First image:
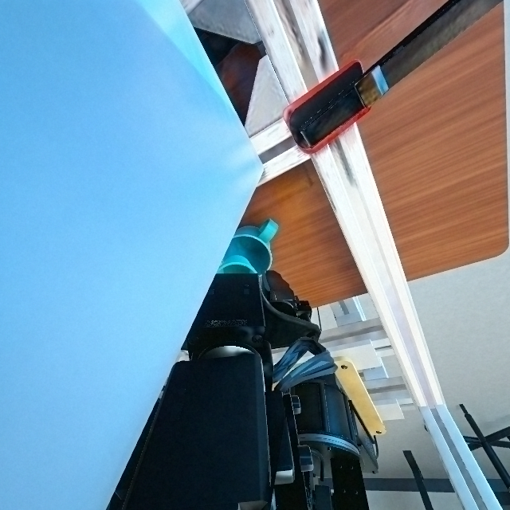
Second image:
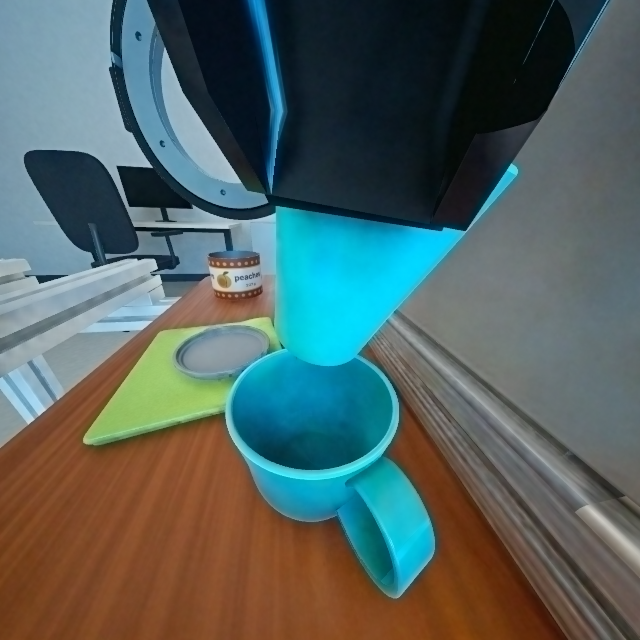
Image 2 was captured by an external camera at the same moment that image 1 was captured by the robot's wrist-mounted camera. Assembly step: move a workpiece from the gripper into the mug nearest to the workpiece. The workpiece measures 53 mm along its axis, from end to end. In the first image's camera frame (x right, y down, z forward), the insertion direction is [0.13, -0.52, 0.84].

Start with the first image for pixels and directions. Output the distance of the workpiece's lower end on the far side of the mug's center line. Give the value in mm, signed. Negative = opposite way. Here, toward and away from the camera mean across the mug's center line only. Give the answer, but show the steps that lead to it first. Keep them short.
The first image: leading end at (236, 269), mug at (245, 258)
The second image: leading end at (318, 330), mug at (313, 388)
Let g be the gap along the axis, d the offset away from the first image's camera, and s the offset to the right in the first image
s ≈ -5.3 mm
In the first image it looks 13.3 mm out along the axis: 0.56 g + 0.83 d + 0.02 s = 13.3
In the second image it looks 1.4 mm across the axis (right is positive): -0.79 d - 0.61 s = 1.4
Solving: g = 20.5 mm, d = 2.3 mm
Final answer: 2.3

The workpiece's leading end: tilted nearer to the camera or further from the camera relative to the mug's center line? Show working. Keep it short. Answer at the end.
Leading end at (236, 269)
10 mm back along its center line: (236, 271)
If it were straight, that would be at (234, 274)
The difference has a component of 2.9 px nearer to the camera
At about 0.79 px/mm, that's 2.9 / 0.79 = 3.7 mm
Its tail end leans asin(3.7 / 10) = 22° that way, so its leading end points further from the camera
Final answer: further

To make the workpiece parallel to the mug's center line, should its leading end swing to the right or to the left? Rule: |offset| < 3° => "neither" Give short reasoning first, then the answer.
Leading end at (236, 269)
10 mm back along its center line: (236, 271)
If it were straight, that would be at (234, 274)
The difference has a component of 0.9 px to the right
At about 1.01 px/mm, that's 0.9 / 1.01 = 0.9 mm
Its tail end leans asin(0.9 / 10) = 5° that way, so its leading end points to the left
Final answer: right
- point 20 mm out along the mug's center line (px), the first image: (242, 268)
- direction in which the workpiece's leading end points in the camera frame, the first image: [-0.07, -0.22, 0.97]
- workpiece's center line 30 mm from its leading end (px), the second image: (350, 248)
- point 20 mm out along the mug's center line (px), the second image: (314, 339)
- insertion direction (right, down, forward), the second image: [-0.03, 0.90, 0.43]
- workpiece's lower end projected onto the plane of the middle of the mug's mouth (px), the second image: (317, 377)
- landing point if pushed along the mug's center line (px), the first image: (240, 258)

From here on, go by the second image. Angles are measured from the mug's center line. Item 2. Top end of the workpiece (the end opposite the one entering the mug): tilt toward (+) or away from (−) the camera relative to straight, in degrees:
17°

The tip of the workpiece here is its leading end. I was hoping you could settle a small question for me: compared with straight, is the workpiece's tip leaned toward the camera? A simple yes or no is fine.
No
